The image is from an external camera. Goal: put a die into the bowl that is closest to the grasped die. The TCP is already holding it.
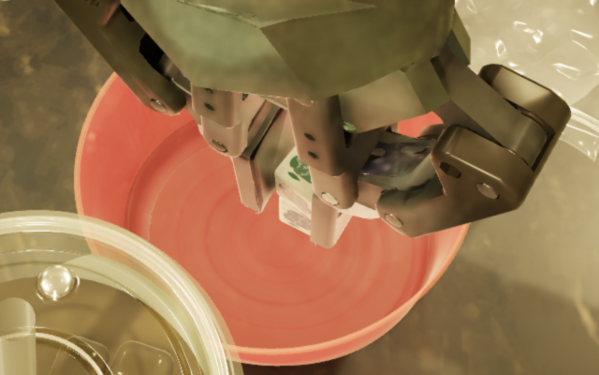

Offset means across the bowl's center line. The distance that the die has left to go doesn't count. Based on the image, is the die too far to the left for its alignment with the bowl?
No
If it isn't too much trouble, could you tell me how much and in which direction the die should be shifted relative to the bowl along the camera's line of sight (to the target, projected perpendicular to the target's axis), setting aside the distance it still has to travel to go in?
11 mm away from the camera
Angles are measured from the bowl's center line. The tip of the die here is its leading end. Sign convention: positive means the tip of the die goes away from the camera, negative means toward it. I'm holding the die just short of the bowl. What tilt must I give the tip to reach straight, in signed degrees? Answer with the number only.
-5
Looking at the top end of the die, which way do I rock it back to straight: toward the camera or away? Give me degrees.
Away from the camera, 5°
